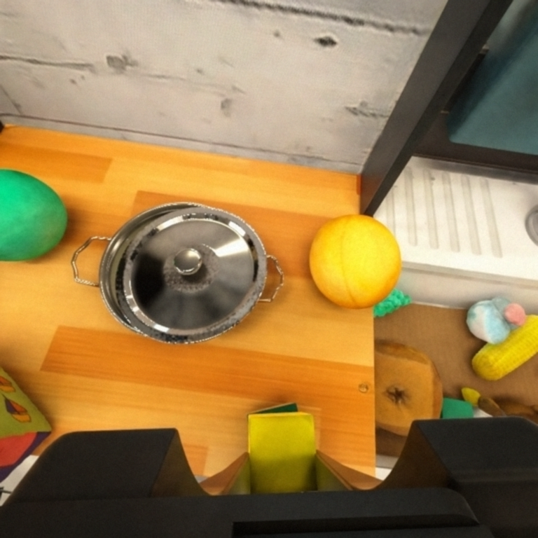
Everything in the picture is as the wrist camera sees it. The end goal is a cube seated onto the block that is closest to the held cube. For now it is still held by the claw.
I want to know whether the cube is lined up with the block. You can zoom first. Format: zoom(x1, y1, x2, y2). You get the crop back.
zoom(210, 350, 380, 520)
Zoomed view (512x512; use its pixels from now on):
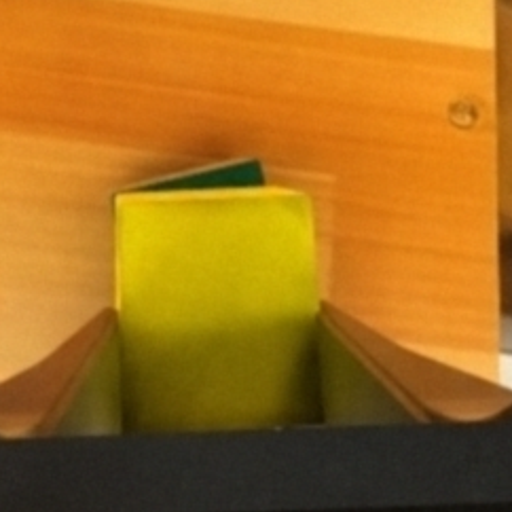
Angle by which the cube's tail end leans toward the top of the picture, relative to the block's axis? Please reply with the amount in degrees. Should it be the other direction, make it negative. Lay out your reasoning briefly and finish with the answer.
Leading end at [201, 283]
20 mm back along its center line: [214, 301]
If it were straight, that would be at [212, 300]
The difference has a component of 1.3 px toward the bottom of the picture
At about 7.47 px/mm, that's 1.3 / 7.47 = 0.2 mm
Its tail end leans asin(0.2 / 20) = 1° that way, so its leading end points toward the top of the picture
Answer: -1
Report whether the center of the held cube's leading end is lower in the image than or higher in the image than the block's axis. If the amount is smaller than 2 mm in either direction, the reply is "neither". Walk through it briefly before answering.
Leading end at [201, 283], block at [203, 261]
Gap along the axis ≈ 5.8 mm
Pushed straight on, it lands at [198, 279]
Its miss has a component of 18.0 px toward the bottom of the picture
Scale that way ≈ 6.3 px/mm
Offset = 18.0 / 6.3 = 2.9 mm
Answer: Lower
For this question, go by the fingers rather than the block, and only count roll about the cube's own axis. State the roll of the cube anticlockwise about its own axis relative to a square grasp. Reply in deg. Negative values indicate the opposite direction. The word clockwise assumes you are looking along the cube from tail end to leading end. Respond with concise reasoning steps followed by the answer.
Across its leading end, its midline runs from [116, 288] to [284, 278]
Square in the fingers, that would run from [116, 287] to [284, 279]
So it's rolled about 0°
Answer: 0
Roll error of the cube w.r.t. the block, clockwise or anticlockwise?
Clockwise
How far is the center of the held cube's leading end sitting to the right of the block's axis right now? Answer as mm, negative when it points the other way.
-0.9
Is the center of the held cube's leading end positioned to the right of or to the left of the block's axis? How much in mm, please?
Left, 0.9 mm
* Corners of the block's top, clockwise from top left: [109, 191], [262, 157], [300, 333], [138, 374]
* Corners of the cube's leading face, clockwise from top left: [115, 194], [277, 186], [291, 378], [117, 389]
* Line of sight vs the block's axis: 8°
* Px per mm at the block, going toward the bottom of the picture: 6.3
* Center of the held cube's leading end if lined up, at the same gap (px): [206, 264]
